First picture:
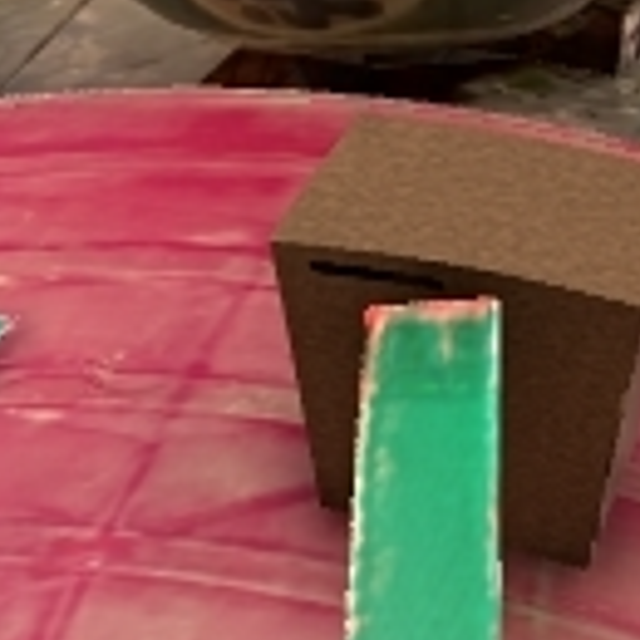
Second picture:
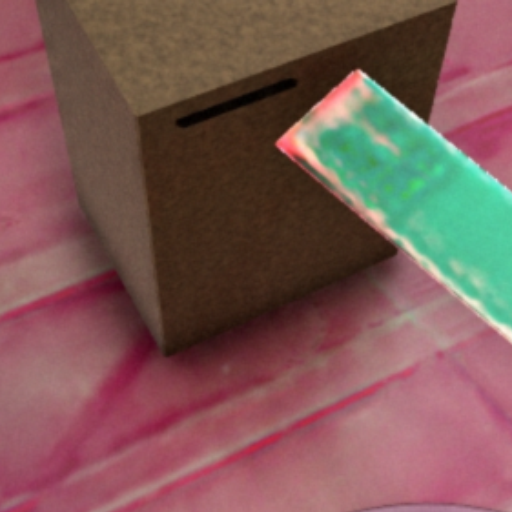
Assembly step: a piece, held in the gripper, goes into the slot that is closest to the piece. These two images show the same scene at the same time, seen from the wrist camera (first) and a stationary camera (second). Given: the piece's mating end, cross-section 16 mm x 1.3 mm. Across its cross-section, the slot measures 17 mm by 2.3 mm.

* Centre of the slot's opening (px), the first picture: (376, 274)
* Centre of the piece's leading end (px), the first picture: (432, 304)
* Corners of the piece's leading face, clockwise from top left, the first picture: (369, 307), (495, 298), (495, 303), (370, 312)
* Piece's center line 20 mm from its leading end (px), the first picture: (435, 405)
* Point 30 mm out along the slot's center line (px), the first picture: (292, 424)
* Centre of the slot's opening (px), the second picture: (238, 102)
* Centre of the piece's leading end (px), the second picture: (316, 105)
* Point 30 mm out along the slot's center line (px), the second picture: (356, 288)
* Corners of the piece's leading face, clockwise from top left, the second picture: (276, 140), (356, 68), (356, 72), (276, 144)
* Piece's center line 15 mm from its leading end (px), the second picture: (405, 175)
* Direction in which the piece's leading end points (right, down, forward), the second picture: [-0.76, -0.62, 0.20]
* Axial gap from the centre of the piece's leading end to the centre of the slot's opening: 4.9 mm
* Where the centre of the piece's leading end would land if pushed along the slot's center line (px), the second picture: (298, 77)
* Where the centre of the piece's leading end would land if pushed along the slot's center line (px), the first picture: (444, 282)
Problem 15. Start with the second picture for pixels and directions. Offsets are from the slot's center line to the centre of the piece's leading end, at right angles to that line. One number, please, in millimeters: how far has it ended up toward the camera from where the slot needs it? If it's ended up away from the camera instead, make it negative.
-2.5 mm
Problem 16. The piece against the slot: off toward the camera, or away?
away
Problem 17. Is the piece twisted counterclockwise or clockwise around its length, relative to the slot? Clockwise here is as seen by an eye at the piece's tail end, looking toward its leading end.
Counterclockwise
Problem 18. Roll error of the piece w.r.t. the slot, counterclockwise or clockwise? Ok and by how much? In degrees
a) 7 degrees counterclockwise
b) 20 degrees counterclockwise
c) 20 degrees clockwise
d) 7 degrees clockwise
a
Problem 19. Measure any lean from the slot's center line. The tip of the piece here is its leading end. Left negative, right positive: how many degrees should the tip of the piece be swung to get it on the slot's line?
17°
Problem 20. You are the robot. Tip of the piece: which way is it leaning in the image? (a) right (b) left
b
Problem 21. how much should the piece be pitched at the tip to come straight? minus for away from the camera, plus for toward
-5°
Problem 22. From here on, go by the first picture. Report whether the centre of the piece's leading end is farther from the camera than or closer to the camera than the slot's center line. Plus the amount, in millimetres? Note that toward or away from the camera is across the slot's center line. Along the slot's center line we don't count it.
3.5 mm closer
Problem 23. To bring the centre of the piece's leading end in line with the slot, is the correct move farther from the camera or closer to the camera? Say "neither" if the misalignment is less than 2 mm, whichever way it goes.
Farther
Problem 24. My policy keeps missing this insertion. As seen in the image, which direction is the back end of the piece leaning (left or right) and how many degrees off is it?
Right, 16 degrees
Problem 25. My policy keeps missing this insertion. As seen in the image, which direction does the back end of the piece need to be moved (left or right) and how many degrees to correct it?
Left, 16 degrees
